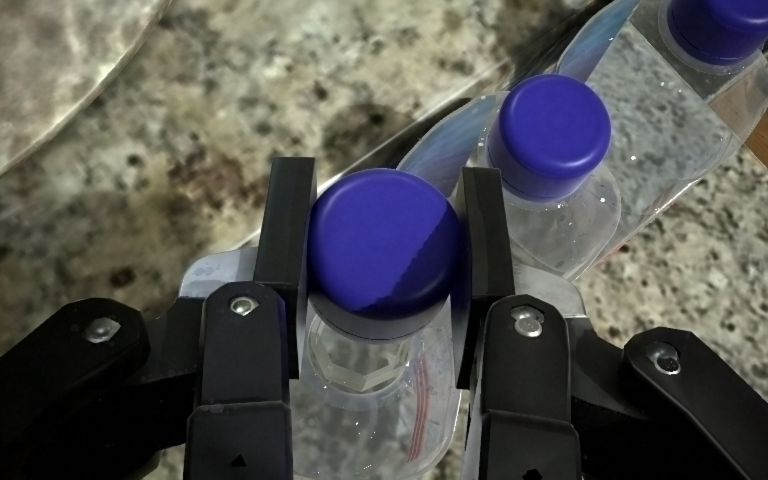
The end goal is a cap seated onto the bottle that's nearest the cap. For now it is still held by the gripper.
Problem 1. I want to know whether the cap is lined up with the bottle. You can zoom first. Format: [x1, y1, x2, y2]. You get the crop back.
[230, 120, 550, 440]
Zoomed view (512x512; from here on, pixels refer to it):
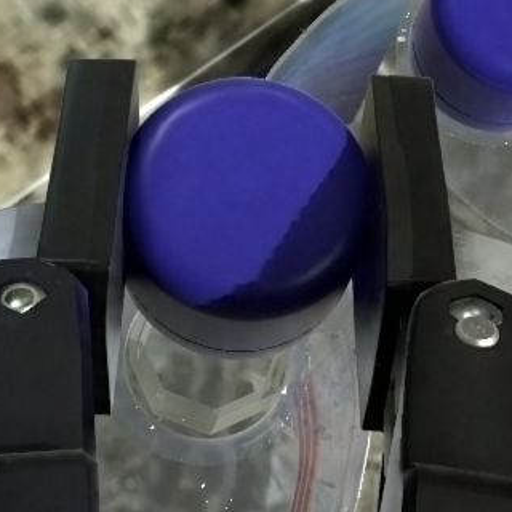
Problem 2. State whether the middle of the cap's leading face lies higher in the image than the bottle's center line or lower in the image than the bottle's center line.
Higher
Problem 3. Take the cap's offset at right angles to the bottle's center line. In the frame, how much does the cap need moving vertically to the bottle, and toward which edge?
6 mm, toward the bottom edge
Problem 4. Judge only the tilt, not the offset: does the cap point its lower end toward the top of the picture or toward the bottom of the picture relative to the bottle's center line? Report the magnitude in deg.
Down, 3.9 deg
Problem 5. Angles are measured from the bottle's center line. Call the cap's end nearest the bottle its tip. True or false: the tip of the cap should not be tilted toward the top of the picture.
False
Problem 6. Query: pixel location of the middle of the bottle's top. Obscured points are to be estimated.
(213,335)
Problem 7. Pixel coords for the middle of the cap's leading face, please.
(235,245)
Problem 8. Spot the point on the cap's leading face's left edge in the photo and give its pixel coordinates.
(117,243)
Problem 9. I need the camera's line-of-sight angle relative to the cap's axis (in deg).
19.6 deg
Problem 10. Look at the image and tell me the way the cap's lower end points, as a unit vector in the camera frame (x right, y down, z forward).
[-0.08, 0.37, 0.93]
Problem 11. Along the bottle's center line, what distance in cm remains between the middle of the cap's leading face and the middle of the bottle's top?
Hard to tell when looking along the axis: probably 1.6 to 3.6 cm. A look from the side would help.
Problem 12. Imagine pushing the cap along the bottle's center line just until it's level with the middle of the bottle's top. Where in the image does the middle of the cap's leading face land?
(219,297)
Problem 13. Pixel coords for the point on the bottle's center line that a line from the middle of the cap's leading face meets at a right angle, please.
(229,289)
